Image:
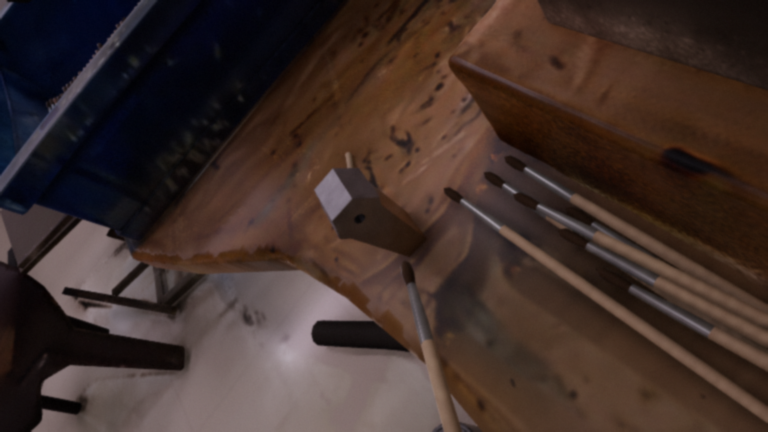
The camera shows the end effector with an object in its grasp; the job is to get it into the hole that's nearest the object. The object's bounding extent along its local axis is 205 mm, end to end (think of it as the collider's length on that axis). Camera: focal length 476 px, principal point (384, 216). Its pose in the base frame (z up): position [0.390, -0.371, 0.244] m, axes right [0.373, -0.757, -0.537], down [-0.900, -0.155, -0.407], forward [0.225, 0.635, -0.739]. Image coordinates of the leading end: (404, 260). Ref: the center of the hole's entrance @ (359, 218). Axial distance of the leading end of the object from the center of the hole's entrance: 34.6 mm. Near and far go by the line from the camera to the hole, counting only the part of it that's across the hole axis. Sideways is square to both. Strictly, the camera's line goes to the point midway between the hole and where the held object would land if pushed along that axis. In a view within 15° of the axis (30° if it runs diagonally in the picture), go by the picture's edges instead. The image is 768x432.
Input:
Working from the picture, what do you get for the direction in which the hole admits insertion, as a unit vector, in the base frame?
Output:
[0.55, 0.84, 0.00]

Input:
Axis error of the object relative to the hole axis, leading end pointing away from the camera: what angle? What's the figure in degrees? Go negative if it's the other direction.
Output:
+11.8

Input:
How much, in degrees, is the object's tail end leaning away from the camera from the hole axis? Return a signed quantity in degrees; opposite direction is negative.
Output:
-11.8

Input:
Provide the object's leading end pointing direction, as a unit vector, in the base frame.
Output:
[0.66, 0.71, -0.25]

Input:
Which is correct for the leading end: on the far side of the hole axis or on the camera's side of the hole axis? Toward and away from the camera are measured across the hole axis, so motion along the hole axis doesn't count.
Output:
far side

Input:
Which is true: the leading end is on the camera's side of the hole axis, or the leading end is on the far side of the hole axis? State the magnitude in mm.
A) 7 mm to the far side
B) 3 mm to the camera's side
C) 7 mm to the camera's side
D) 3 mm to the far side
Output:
A

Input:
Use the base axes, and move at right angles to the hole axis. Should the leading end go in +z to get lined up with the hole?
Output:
yes

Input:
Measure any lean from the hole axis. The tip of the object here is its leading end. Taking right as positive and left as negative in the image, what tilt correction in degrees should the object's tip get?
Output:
-12.7°

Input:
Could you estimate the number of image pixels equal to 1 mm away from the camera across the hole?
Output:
1.2

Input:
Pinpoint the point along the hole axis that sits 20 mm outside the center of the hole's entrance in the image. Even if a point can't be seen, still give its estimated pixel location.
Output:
(374, 242)

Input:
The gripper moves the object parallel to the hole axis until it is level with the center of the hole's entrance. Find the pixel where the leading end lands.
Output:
(375, 218)

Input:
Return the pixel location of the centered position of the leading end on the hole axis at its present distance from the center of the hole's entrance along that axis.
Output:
(386, 261)
